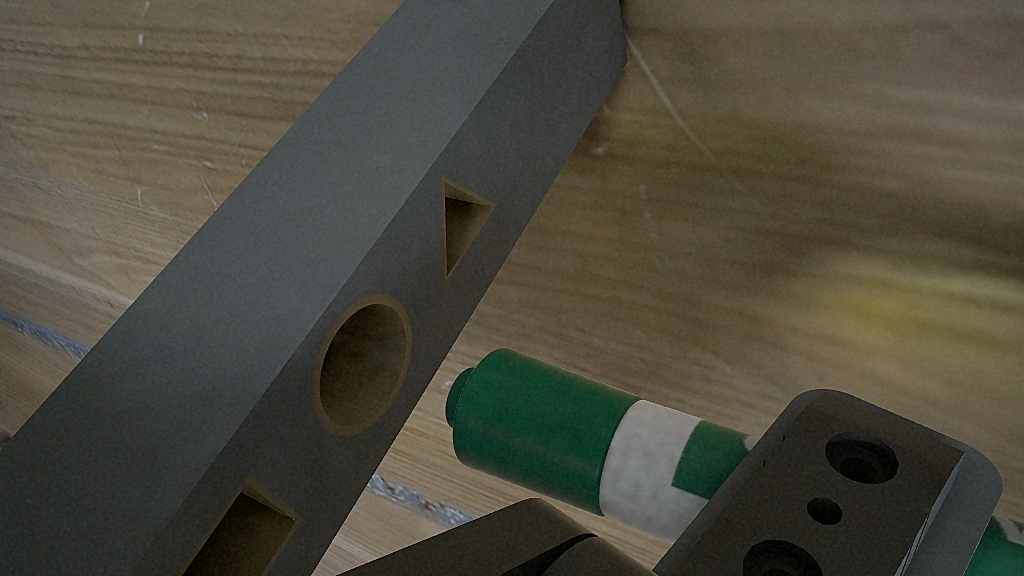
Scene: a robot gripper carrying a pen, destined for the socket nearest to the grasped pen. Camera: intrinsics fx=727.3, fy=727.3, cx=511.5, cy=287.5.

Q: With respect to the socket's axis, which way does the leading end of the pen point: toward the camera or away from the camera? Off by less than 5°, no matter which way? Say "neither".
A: neither
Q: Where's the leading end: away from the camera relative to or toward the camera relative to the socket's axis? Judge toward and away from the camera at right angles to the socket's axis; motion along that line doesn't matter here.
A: away
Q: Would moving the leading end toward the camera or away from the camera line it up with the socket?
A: toward
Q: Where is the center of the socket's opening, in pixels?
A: (365, 365)
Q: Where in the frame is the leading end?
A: (463, 397)
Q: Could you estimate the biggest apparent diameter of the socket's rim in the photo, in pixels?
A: 129
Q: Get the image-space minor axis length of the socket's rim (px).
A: 77
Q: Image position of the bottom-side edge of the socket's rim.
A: (341, 426)
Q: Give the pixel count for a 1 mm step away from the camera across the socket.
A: 3.7
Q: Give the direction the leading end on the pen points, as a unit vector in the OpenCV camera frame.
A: [-0.85, -0.23, 0.47]
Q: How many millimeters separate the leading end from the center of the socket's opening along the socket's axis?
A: 17.7 mm
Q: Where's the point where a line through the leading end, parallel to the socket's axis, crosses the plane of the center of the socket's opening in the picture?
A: (375, 365)
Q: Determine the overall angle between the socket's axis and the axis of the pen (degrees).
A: 0
